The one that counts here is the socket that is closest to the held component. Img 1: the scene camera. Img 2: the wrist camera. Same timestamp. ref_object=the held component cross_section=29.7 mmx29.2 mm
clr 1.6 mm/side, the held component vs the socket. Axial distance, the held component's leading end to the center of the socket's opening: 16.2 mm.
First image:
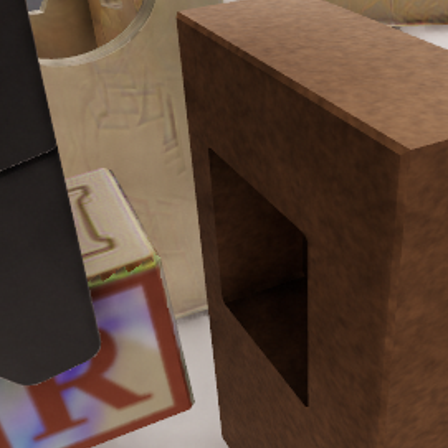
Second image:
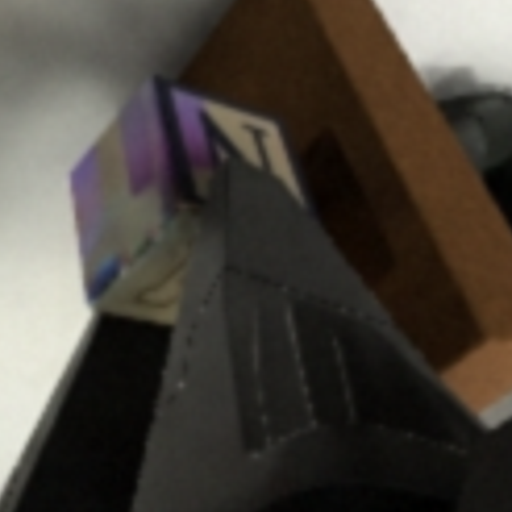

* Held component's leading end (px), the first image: (153, 284)
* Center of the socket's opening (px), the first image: (256, 274)
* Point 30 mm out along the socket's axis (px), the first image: (75, 334)
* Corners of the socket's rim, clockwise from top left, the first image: (207, 145), (307, 236), (308, 410), (222, 300)
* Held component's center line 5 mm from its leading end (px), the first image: (122, 294)
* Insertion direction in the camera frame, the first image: [0.90, -0.30, 0.33]
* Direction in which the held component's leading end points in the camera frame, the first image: [0.92, -0.32, 0.23]
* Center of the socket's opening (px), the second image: (310, 239)
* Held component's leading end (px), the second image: (257, 226)
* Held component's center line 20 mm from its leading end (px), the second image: (167, 202)
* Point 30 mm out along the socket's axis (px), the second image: (181, 223)
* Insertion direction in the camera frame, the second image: [0.86, 0.18, 0.48]
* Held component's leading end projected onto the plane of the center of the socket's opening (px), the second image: (324, 235)
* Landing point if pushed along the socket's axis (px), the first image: (245, 255)
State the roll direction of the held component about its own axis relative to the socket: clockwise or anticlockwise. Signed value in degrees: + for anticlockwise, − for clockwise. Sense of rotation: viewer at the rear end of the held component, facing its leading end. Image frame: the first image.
0
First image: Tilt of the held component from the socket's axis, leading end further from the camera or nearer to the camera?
Nearer
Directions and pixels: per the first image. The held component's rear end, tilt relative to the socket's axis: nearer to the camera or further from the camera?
Further
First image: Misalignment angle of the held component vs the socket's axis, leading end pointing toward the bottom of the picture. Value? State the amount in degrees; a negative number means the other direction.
-1
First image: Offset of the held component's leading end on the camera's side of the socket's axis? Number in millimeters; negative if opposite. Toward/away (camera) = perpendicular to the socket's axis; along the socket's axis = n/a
-2.1
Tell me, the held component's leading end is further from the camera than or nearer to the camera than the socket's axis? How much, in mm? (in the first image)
2.1 mm further
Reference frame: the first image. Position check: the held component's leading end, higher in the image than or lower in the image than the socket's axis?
Higher
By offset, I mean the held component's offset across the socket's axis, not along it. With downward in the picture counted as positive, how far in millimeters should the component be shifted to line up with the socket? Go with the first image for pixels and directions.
+3.6 mm
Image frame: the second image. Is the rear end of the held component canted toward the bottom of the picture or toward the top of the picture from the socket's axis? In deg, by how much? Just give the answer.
6° up
